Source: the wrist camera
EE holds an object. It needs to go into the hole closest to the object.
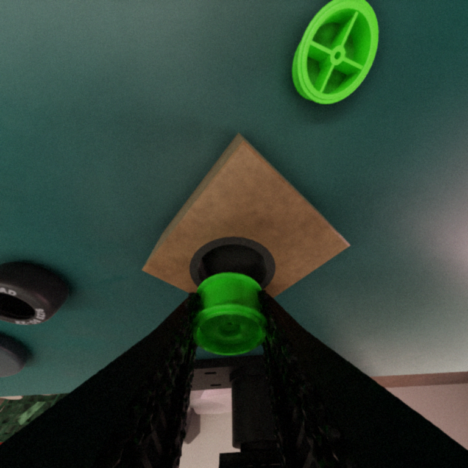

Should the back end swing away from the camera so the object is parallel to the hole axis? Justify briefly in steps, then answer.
If it were straight, the object would be seen about 52° from end-on
It's seen about 48° from end-on
Its back end leans 52 - 48 = 4° towards the camera, so its leading end points away from the camera
Answer: yes

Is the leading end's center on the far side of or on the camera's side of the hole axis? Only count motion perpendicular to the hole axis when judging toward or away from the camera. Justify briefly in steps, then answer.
Leading end at (229, 295), hole at (232, 272)
Gap along the axis ≈ 6.1 mm
Pushed straight in, it lands at (229, 286)
Its miss has a component of 13.9 px away from the camera
Scale that way ≈ 1.3 px/mm
Offset = 13.9 / 1.3 = 10.7 mm
Answer: far side

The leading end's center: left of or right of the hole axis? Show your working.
Leading end at (229, 295), hole at (232, 272)
Gap along the axis ≈ 6.1 mm
Pushed straight in, it lands at (229, 286)
Its miss has a component of 3.5 px left
Scale that way ≈ 1.86 px/mm
Offset = 3.5 / 1.86 = 1.9 mm
Answer: left
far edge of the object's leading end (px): (229, 316)
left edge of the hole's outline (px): (197, 272)
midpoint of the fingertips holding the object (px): (229, 301)
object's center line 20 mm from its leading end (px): (229, 331)
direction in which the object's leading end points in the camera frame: [-0.03, -0.49, 0.87]
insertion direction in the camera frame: [-0.02, -0.55, 0.84]
